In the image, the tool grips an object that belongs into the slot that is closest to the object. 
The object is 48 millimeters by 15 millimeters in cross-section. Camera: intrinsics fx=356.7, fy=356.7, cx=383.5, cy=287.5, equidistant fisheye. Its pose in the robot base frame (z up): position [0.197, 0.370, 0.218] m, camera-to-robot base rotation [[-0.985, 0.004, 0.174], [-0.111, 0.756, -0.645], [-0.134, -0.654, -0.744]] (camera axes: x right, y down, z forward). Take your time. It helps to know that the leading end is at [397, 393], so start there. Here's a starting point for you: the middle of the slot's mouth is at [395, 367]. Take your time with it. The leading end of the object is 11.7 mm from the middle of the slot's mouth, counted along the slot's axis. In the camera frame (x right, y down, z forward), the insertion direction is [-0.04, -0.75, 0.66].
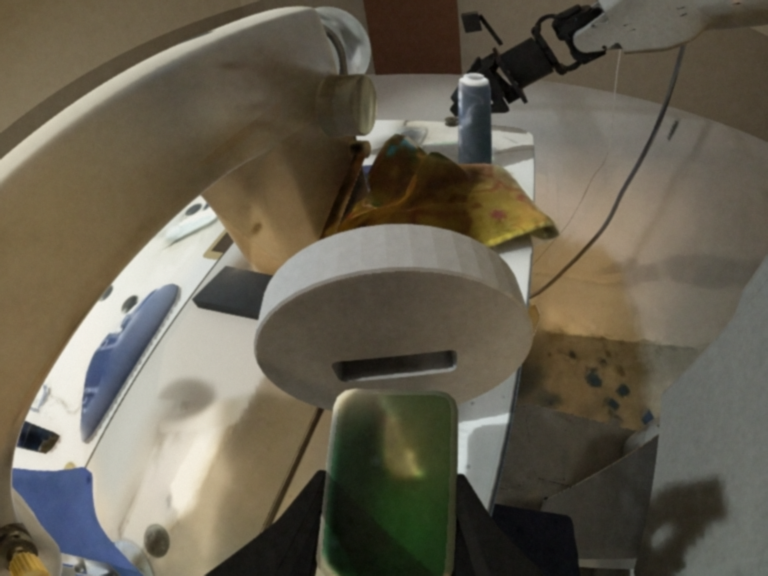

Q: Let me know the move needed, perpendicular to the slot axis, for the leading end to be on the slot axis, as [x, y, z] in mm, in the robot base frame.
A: [0.1, 0.0, 0.2]
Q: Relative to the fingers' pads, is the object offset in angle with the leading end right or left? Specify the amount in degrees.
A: 0°
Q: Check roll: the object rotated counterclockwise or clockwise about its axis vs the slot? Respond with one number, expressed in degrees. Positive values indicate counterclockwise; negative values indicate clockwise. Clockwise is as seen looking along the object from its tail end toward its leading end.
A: 0
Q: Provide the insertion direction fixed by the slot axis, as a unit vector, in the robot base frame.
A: [0.15, -0.99, 0.00]
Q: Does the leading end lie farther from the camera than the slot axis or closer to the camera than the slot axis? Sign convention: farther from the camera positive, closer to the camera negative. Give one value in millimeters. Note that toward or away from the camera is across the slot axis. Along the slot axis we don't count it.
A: 0.2
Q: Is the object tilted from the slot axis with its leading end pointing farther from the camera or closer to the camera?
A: closer
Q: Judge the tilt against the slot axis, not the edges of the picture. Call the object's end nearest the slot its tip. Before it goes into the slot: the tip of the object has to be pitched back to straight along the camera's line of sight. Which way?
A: Away from the lens
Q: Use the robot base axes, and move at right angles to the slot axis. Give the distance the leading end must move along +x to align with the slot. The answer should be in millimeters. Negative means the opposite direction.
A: 0.1
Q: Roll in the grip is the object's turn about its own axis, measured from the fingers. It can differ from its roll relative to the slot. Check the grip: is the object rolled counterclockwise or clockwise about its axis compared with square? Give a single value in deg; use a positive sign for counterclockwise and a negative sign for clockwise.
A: 7
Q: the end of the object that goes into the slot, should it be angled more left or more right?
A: left
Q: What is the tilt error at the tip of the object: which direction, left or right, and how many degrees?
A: Right, 7°
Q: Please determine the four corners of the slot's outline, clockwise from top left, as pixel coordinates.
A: [329, 362], [457, 349], [456, 370], [339, 382]
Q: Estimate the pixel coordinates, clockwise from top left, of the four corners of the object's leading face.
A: [343, 386], [449, 388], [448, 398], [351, 396]
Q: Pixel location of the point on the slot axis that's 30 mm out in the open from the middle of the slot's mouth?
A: [399, 436]
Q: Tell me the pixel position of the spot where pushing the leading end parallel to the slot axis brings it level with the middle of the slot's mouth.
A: [395, 367]
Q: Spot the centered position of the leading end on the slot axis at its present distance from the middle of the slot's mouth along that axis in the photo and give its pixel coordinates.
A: [397, 393]
